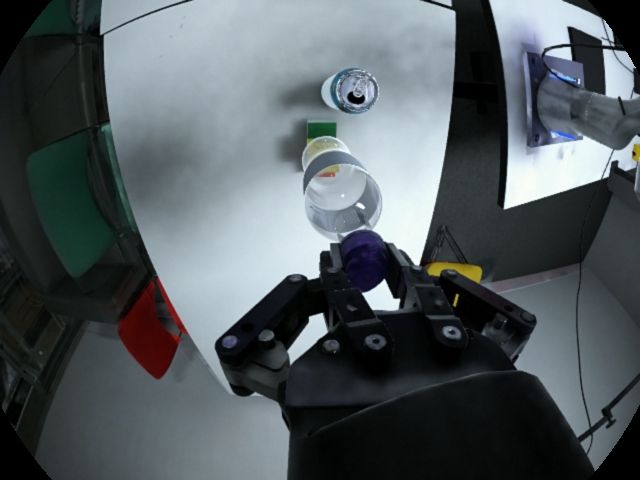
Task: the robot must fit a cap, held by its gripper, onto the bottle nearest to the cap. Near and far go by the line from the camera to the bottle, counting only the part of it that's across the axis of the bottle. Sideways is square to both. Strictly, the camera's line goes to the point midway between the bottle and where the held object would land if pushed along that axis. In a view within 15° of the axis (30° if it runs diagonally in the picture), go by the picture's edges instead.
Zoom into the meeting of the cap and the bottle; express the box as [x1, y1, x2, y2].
[320, 190, 420, 290]
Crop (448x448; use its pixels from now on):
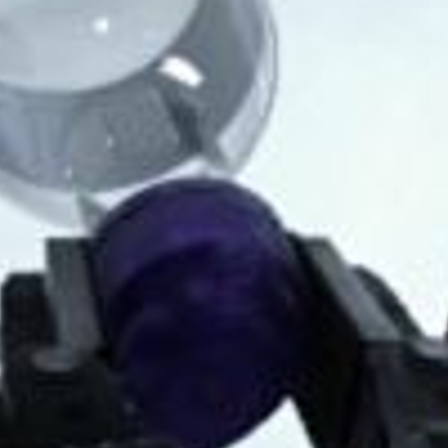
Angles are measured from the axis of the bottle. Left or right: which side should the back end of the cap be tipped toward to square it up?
Right
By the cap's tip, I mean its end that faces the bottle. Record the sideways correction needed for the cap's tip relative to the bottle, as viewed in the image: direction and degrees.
Left, 3°
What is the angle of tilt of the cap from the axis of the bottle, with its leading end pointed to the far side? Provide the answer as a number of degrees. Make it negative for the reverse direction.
1
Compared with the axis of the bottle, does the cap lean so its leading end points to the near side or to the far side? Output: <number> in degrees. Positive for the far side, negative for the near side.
1
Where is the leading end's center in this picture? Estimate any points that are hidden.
[186, 268]
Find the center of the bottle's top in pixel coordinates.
[160, 213]
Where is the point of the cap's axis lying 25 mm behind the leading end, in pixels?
[213, 377]
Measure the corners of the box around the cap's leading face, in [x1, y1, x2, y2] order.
[82, 175, 289, 351]
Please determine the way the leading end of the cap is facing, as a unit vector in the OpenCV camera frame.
[-0.01, -0.55, 0.84]
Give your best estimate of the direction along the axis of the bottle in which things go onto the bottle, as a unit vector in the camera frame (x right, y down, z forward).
[-0.07, -0.55, 0.83]
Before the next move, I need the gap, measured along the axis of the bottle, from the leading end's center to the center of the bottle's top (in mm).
15.3 mm
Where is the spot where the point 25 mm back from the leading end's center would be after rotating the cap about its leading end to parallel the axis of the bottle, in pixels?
[225, 377]
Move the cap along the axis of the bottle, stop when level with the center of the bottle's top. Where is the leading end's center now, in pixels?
[166, 213]
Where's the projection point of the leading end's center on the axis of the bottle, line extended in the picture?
[180, 268]
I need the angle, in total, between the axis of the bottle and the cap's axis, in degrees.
4°
